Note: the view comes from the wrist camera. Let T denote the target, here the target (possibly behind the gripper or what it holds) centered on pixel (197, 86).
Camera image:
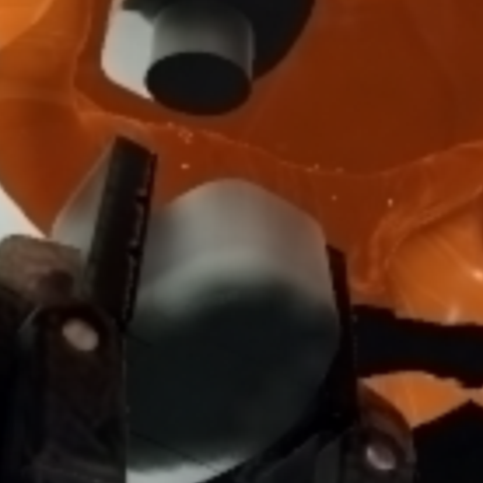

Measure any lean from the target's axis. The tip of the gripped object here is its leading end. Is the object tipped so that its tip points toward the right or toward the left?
Its tip points toward the left.

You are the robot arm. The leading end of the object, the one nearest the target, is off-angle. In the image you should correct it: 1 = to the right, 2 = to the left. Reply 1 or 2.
1

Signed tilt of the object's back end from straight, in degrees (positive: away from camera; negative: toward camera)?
-26°

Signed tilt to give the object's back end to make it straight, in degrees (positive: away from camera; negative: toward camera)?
+26°

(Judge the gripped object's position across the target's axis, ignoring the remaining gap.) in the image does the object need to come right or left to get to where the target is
left

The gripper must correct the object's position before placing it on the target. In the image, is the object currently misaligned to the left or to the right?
To the right

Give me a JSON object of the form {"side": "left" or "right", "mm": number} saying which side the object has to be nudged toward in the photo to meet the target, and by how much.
{"side": "left", "mm": 2.5}

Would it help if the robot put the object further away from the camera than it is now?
No
